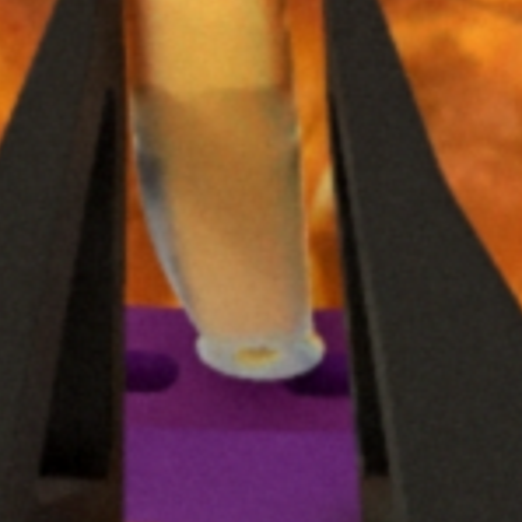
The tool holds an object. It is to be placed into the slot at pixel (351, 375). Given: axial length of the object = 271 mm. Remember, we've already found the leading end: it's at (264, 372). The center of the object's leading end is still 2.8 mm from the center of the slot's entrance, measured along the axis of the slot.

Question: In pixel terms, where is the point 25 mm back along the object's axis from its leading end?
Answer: (254, 312)
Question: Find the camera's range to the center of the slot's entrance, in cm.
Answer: 19.8 cm
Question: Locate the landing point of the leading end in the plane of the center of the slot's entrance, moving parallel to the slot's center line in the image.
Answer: (265, 380)
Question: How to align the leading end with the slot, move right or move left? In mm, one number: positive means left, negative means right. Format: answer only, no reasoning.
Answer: -16
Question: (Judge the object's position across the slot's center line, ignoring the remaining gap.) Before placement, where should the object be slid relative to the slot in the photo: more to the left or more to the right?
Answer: It should be slid more to the right.
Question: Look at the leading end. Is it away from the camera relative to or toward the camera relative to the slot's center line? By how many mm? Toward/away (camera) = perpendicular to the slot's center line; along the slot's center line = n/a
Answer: 0 mm
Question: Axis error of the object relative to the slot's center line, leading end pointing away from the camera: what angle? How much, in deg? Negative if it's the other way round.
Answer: 9
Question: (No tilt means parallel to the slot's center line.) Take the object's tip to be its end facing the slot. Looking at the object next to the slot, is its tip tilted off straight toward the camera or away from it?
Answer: Its tip is tilted off away from the camera.
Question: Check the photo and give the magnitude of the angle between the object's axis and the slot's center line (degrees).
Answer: 9
